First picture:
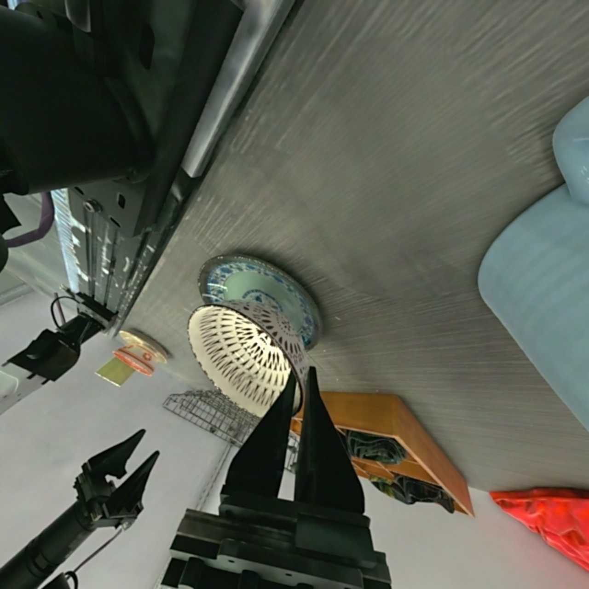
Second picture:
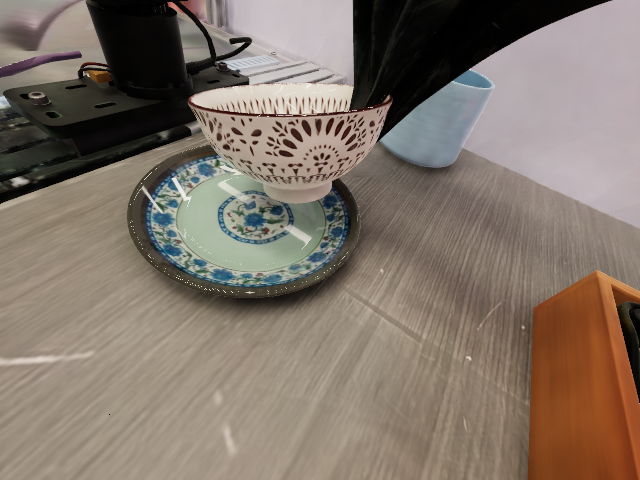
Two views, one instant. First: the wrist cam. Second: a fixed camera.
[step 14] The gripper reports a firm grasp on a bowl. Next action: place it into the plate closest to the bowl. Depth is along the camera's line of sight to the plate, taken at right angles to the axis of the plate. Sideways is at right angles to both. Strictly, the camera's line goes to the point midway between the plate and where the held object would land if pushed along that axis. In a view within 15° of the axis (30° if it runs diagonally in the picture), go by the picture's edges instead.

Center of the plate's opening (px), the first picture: (256, 315)
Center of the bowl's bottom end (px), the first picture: (277, 327)
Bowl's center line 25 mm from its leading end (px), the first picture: (263, 341)
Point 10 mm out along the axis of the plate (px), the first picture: (251, 322)
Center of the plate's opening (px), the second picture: (256, 199)
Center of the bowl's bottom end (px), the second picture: (298, 188)
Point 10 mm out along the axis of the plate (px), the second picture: (256, 187)
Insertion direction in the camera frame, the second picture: [-0.19, 0.65, 0.73]
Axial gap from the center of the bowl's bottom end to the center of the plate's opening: 8.0 mm
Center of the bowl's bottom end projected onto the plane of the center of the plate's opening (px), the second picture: (296, 196)
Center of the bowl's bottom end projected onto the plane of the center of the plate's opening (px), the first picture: (280, 322)
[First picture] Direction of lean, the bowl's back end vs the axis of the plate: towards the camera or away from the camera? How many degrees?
10 degrees towards
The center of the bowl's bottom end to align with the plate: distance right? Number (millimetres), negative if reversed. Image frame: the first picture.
-26.7
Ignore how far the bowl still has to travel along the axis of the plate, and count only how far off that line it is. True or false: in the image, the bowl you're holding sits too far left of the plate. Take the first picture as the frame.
False
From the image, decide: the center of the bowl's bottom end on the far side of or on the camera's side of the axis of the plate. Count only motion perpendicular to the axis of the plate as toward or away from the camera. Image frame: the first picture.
Camera's side
